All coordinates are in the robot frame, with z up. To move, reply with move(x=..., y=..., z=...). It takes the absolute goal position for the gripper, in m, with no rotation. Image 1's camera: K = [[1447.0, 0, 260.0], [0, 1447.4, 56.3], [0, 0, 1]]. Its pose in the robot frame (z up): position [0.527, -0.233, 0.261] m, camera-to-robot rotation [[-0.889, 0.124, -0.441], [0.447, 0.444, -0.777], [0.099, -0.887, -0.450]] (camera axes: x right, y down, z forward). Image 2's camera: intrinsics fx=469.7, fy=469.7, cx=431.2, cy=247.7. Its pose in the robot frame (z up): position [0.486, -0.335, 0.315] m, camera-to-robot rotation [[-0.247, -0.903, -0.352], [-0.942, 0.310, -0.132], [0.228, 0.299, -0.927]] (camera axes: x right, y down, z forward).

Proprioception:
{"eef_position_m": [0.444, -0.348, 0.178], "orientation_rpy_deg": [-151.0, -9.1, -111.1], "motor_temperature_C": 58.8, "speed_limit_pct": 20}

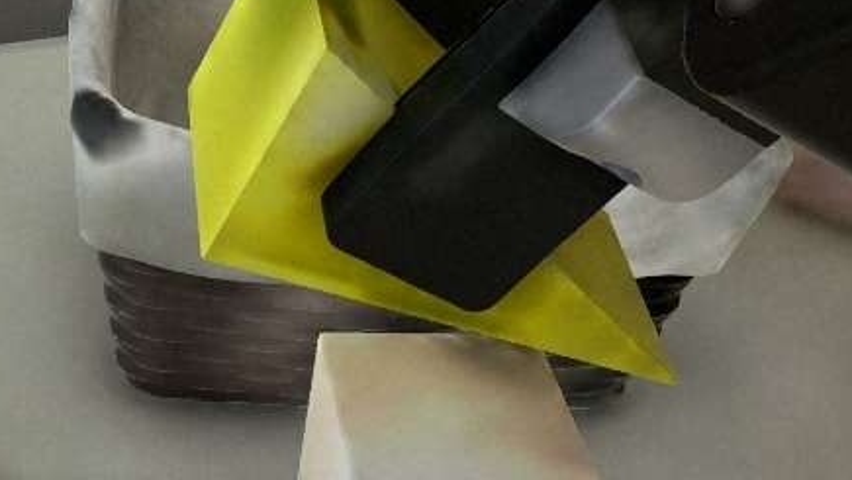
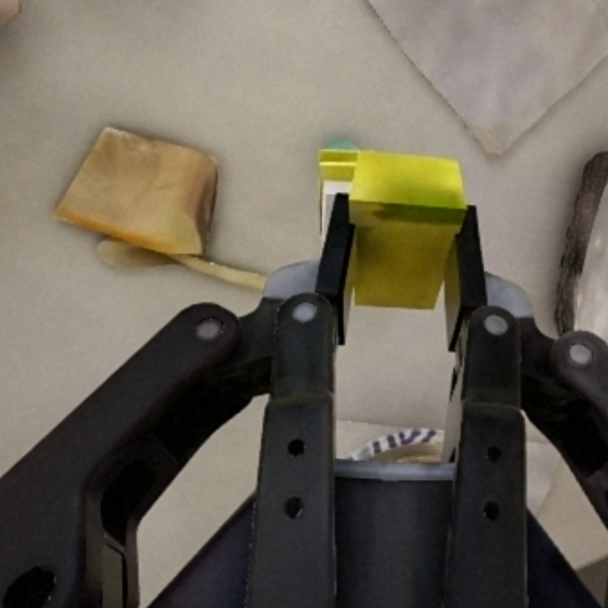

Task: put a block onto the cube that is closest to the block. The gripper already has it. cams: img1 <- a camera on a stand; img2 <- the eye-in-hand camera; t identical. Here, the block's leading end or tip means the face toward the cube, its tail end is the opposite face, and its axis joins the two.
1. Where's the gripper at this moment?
[0.444, -0.348, 0.178]
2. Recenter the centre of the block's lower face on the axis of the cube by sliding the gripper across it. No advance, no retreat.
move(x=0.444, y=-0.337, z=0.178)
